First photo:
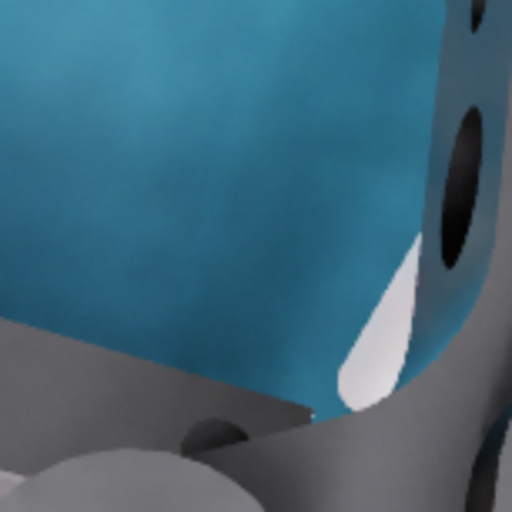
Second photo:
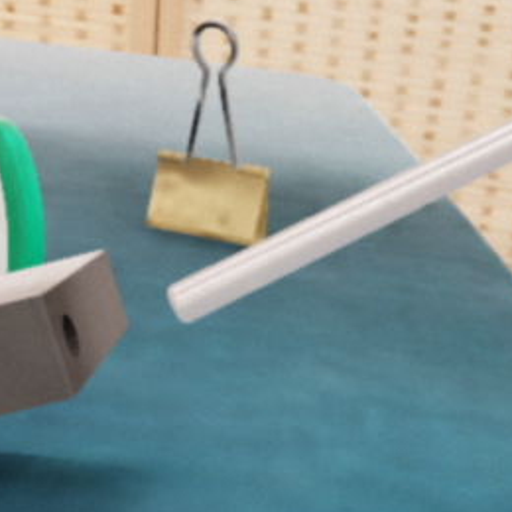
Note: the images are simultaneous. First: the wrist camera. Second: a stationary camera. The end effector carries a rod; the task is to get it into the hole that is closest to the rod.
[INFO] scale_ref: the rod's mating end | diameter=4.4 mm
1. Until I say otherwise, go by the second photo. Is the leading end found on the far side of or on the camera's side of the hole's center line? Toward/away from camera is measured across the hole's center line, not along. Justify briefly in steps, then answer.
The second photo: leading end at [174, 307], hole at [71, 336]
The first photo: leading end at [367, 387], hole at [217, 451]
Let g be the gap along the axis, d the offset away from the second photo's camera, and s the offset downward in the second photo
s ≈ -0.4 mm
In the second photo it looks 11.4 mm out along the axis: 0.96 g + 0.27 d = 11.4
In the first photo it looks 7.0 mm across the axis (right is positive): -1.0 d - 0.05 s = 7.0
Solving: g = 13.8 mm, d = -7.0 mm
Answer: Camera's side
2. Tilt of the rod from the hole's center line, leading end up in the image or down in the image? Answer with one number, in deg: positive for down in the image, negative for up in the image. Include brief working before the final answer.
Leading end at [174, 307]
30 mm back along its center line: [428, 181]
If it were straight, that would be at [447, 239]
The difference has a component of 61.1 px up in the image
At about 9.69 px/mm, that's 61.1 / 9.69 = 6.3 mm
Its back end leans asin(6.3 / 30) = 12° that way, so its leading end points down in the image
Answer: +12
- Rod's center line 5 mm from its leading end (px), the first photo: [384, 358]
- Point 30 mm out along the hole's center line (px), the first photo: [350, 200]
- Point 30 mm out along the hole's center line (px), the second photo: [321, 274]
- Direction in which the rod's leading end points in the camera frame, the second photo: [-0.90, 0.42, 0.10]
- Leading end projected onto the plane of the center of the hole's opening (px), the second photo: [53, 336]
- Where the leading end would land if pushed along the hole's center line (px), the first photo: [305, 495]
